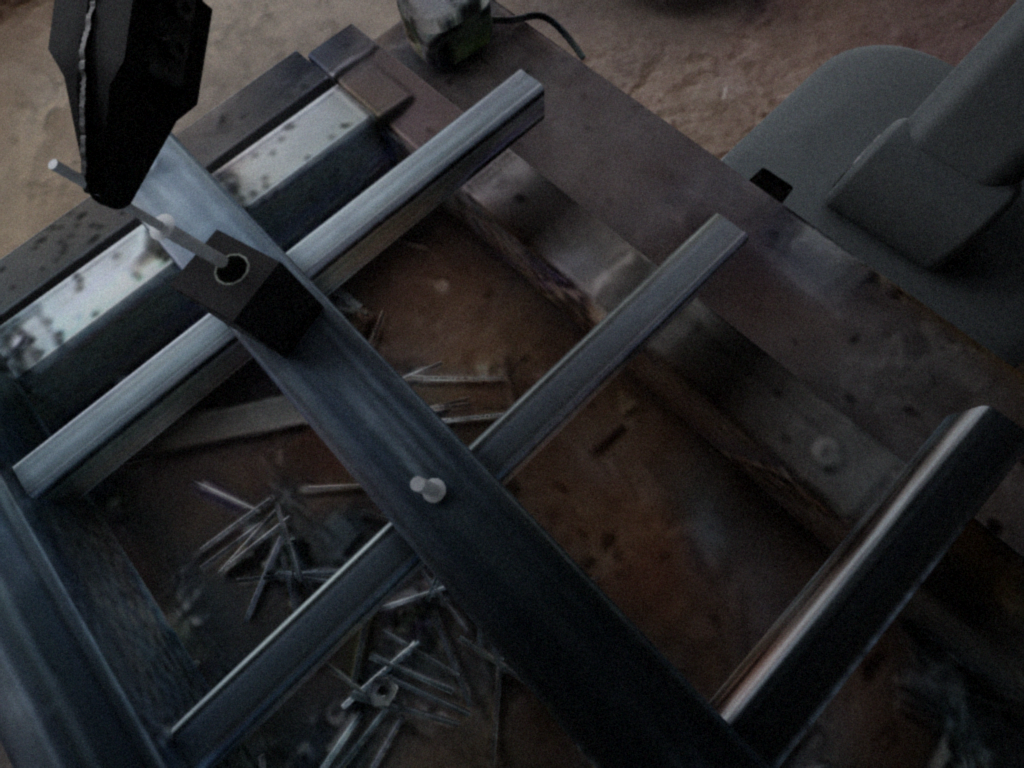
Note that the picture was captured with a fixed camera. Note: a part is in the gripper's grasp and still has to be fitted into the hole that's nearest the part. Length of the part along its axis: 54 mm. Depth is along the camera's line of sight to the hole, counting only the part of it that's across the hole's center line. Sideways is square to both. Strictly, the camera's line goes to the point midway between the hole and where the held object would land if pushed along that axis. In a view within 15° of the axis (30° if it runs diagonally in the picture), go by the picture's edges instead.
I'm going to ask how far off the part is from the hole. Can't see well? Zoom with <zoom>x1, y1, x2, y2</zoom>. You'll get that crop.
<zoom>140, 160, 300, 320</zoom>
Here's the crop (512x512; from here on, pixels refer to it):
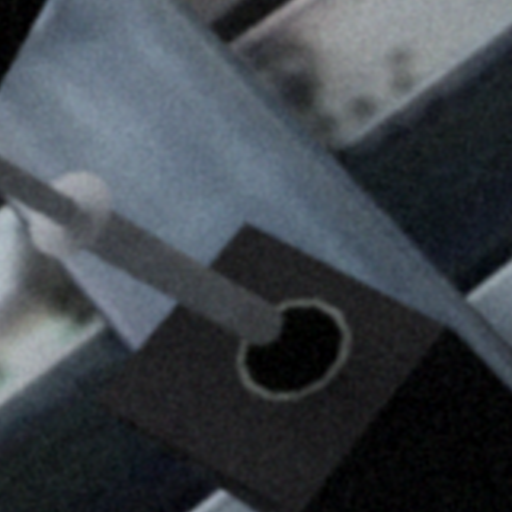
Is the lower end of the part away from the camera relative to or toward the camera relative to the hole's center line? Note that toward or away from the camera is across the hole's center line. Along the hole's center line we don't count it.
Away
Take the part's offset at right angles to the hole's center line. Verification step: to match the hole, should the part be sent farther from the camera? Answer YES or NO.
NO
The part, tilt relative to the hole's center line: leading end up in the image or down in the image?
Up
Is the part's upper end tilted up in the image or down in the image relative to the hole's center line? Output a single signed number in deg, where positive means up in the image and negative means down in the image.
-9
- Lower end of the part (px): (264, 325)
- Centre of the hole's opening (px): (293, 349)
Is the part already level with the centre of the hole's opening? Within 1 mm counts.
Yes
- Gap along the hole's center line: 0.9 mm
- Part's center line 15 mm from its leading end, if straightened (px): (168, 244)
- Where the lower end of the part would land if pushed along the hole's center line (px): (269, 330)
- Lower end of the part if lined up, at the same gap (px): (288, 344)
